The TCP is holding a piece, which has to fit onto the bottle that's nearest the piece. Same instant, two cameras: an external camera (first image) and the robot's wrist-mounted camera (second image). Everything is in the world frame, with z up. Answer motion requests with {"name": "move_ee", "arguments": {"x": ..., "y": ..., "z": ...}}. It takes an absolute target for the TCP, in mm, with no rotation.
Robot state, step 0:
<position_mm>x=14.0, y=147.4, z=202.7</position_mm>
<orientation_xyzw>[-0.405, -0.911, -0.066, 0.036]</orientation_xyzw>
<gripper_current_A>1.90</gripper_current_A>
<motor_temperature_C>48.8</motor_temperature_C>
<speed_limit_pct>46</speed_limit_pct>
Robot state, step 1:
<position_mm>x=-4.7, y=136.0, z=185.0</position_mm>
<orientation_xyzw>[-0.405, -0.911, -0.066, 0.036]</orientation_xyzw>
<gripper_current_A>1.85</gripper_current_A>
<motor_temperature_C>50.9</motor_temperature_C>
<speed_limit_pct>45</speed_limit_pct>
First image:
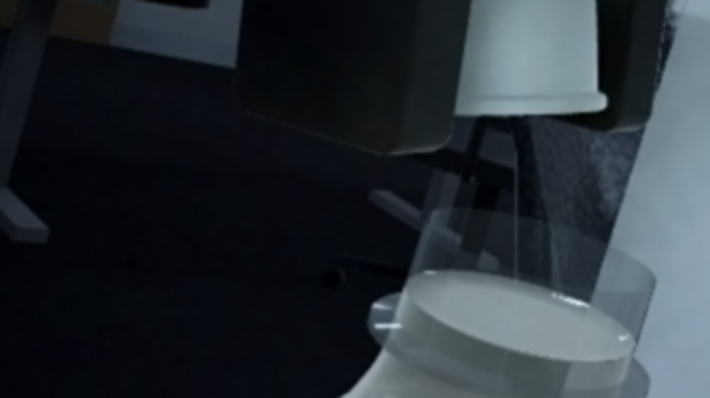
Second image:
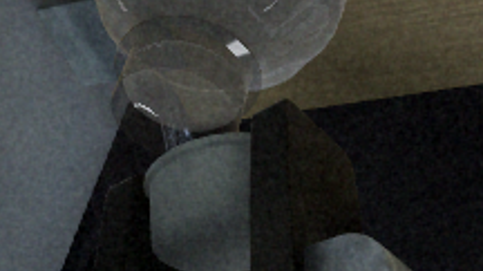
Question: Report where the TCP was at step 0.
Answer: x=14.0, y=147.4, z=202.7

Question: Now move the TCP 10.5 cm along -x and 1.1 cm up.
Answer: {"name": "move_ee", "arguments": {"x": -109.7, "y": 136.0, "z": 196.0}}

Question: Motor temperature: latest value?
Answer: 50.9 C

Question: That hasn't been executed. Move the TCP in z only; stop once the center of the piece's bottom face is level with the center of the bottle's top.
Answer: {"name": "move_ee", "arguments": {"x": -4.7, "y": 136.0, "z": 165.0}}
